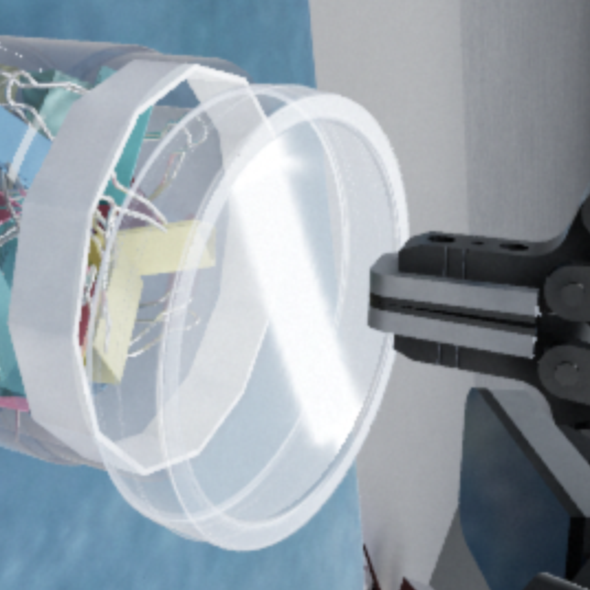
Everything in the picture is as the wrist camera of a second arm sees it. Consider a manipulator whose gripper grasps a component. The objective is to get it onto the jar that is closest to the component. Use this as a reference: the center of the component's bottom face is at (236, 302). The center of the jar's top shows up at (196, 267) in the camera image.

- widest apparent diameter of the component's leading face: 451 px
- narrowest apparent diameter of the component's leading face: 246 px
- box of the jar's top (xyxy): [77, 69, 283, 475]
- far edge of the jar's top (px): (278, 285)
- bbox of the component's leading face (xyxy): [83, 83, 346, 523]
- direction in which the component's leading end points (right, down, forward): [-0.80, -0.12, 0.59]
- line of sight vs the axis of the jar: 61°
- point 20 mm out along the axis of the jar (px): (276, 282)
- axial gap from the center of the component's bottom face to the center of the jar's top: 7.4 mm
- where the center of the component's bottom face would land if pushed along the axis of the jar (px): (209, 296)
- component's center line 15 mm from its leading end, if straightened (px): (296, 314)
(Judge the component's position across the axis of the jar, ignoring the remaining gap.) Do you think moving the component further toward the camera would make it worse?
No
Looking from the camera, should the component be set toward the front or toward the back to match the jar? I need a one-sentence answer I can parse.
It should be set toward the front.
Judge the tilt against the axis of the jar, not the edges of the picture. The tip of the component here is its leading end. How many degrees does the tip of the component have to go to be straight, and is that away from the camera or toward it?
7°, toward the camera
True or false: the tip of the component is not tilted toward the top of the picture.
False
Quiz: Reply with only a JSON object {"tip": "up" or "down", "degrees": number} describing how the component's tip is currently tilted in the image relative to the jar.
{"tip": "up", "degrees": 3}
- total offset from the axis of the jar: 10.4 mm
